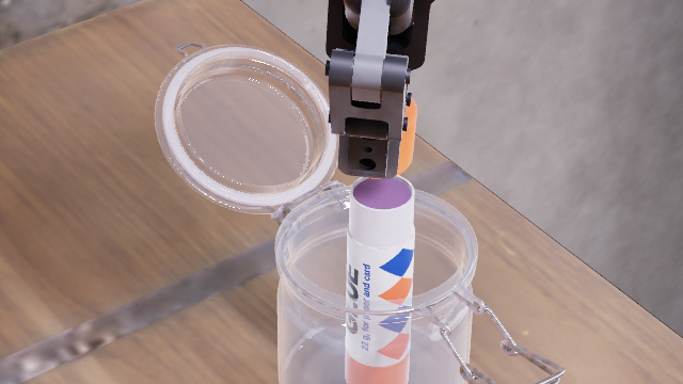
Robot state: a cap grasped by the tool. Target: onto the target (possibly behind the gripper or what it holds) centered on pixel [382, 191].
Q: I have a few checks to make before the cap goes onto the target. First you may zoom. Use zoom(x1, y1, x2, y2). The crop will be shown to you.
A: zoom(290, 90, 420, 220)
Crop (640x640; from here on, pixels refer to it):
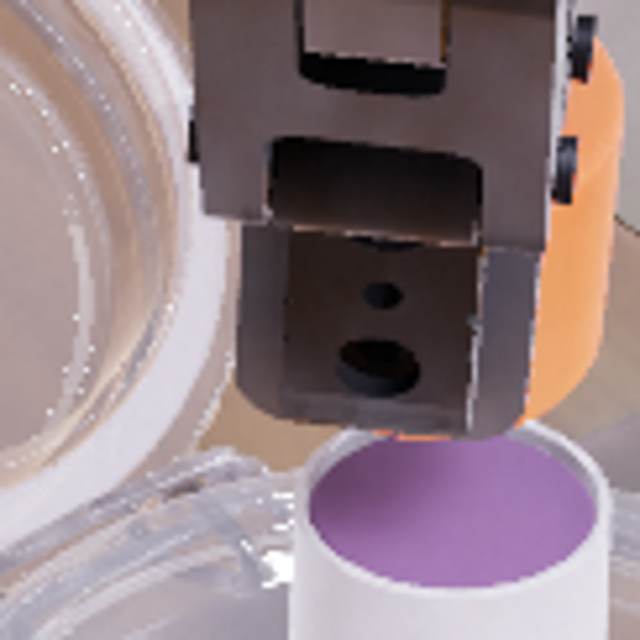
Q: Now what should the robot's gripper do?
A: Tilt the cap's tail end 3° left and 12° away from the camera, pivoting on its leading end. Move the cap 2 mm right and 2 mm away from the camera. Then push it straight on.
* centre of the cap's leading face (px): [426, 311]
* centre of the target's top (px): [451, 499]
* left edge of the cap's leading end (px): [250, 300]
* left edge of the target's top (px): [291, 495]
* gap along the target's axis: 20 mm
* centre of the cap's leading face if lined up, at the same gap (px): [457, 295]
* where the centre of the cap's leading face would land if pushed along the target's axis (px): [421, 515]
